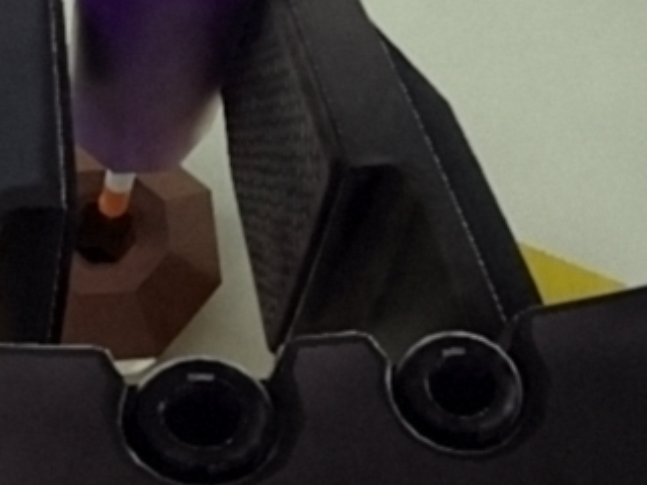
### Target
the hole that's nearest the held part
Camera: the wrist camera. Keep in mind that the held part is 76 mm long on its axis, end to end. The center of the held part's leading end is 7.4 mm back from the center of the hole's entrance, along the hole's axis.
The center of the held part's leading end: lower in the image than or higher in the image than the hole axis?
higher

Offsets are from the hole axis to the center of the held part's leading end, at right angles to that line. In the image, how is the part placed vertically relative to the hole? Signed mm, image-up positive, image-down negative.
+2.1 mm

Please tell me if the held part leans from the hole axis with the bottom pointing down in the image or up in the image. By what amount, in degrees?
down, 5°

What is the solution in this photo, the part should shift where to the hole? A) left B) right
A

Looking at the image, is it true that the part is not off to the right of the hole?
No

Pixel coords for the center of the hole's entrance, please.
[103, 230]

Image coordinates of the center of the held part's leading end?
[112, 207]

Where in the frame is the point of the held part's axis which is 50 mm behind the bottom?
[150, 55]

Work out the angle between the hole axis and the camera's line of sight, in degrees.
14°

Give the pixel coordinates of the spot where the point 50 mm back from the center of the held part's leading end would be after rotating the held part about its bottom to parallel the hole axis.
[147, 92]

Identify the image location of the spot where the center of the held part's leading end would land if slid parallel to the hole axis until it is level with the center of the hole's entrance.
[108, 218]
